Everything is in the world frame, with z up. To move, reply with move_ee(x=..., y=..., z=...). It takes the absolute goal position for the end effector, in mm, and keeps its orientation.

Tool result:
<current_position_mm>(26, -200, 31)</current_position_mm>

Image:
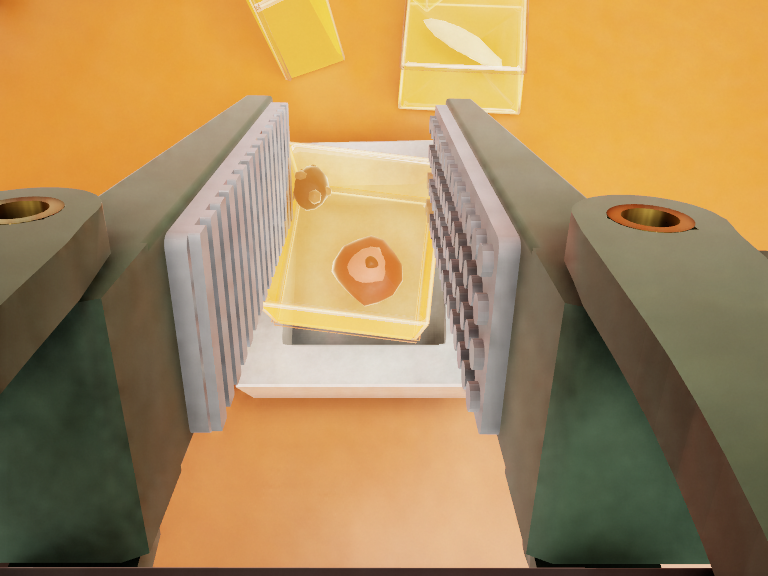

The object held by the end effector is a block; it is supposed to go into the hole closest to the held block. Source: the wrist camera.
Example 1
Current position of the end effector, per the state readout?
(26, -200, 31)

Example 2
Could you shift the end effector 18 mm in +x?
move_ee(x=44, y=-200, z=31)
